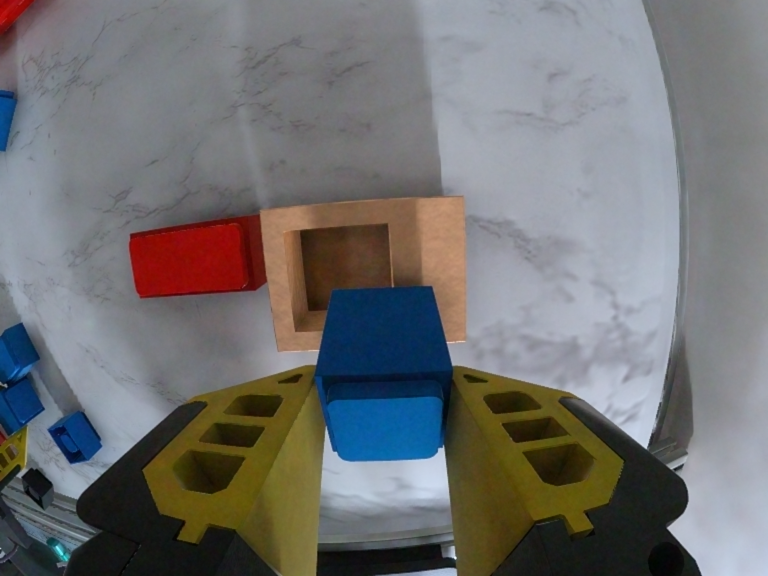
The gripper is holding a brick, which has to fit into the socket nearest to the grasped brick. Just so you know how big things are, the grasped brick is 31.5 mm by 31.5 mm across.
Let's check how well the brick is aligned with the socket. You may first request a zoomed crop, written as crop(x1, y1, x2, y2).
crop(220, 110, 610, 500)
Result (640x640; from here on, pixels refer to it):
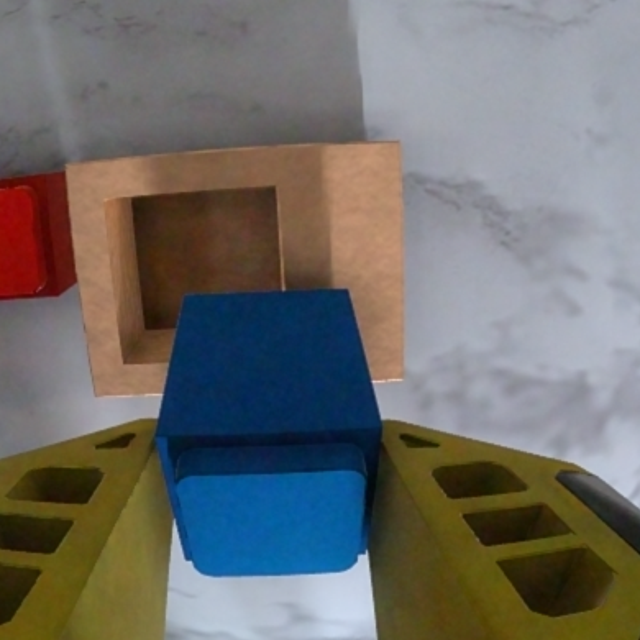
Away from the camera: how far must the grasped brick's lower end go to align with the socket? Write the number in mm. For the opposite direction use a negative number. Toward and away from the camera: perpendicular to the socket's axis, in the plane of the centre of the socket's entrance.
-12.0
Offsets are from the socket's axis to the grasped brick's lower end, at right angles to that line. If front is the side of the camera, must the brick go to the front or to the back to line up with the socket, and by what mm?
To the front, 12.0 mm.
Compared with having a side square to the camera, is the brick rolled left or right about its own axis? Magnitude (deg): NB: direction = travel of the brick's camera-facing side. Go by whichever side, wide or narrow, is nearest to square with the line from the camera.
1 deg left
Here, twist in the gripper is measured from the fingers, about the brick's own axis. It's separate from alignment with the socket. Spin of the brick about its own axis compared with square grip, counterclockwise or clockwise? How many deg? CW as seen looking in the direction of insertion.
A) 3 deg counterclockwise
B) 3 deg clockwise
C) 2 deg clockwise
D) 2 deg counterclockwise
D
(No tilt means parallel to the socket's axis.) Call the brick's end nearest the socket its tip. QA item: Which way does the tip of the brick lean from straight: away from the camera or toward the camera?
The tip leans 16° toward the camera.
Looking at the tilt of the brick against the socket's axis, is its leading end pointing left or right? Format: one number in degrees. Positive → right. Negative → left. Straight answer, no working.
-3
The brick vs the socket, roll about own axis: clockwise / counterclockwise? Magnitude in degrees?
1 deg clockwise
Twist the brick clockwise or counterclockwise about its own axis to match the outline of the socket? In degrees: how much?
1 deg counterclockwise
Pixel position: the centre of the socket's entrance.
(196, 278)
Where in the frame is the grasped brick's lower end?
(268, 357)
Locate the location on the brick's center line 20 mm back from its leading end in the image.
(270, 425)
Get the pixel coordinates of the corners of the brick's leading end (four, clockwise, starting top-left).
(183, 294), (348, 287), (343, 411), (200, 417)
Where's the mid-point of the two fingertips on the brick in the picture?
(268, 432)
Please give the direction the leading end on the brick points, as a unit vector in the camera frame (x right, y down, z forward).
[-0.01, -0.50, 0.86]
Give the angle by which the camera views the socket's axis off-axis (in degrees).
14
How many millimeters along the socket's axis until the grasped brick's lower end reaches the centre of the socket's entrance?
Unclear when looking along the axis: about 1 to 14 mm. A side view would settle it.
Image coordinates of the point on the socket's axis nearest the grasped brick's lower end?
(192, 286)
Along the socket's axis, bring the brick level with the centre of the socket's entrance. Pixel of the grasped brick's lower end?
(268, 346)
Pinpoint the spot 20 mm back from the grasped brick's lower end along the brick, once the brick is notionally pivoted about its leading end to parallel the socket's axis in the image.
(270, 397)
